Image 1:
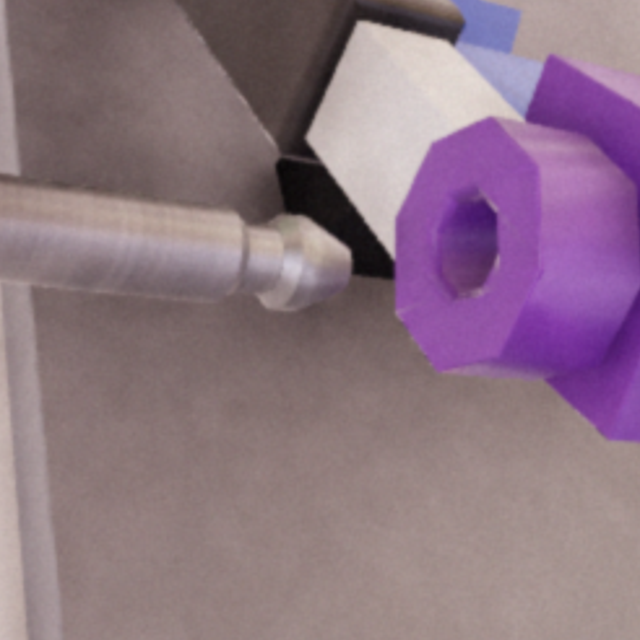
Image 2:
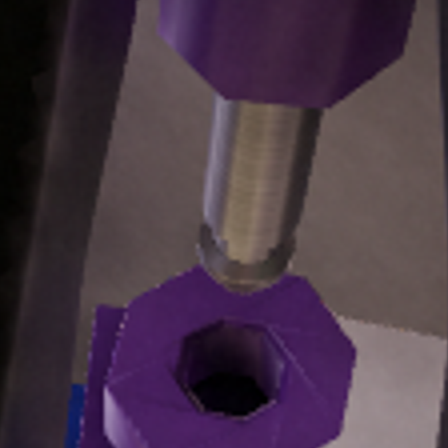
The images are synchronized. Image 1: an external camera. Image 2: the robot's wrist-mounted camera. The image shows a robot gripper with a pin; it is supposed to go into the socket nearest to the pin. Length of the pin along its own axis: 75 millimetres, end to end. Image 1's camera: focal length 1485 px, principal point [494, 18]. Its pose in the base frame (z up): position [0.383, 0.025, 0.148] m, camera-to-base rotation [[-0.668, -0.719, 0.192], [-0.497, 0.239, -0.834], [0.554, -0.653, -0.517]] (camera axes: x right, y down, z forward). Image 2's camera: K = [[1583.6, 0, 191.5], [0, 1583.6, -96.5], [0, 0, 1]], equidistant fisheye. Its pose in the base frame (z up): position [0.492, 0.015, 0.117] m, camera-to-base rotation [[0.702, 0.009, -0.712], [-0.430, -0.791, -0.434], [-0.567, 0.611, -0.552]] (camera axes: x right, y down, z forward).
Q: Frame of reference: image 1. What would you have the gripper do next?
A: Shift the pin 0.003 m toward the top of the picture and 0.001 m nearer to the camera. Then slide it straight in.
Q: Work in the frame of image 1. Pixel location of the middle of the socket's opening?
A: [463, 242]
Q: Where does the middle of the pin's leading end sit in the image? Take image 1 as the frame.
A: [341, 269]
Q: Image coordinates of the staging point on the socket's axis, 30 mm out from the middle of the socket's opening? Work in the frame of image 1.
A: [158, 207]
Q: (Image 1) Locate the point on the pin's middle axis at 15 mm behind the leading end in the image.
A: [183, 249]
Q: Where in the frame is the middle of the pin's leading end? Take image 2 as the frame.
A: [242, 273]
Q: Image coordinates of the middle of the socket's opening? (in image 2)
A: [233, 370]
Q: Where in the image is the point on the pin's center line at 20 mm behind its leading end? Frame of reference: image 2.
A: [260, 151]
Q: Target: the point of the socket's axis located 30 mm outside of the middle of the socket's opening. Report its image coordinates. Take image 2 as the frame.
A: [256, 201]
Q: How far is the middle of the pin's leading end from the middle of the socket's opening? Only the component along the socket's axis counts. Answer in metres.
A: 0.012 m
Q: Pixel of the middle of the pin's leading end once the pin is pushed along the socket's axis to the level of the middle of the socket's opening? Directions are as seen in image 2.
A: [234, 334]
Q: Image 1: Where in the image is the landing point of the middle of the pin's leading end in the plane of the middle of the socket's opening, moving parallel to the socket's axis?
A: [451, 279]
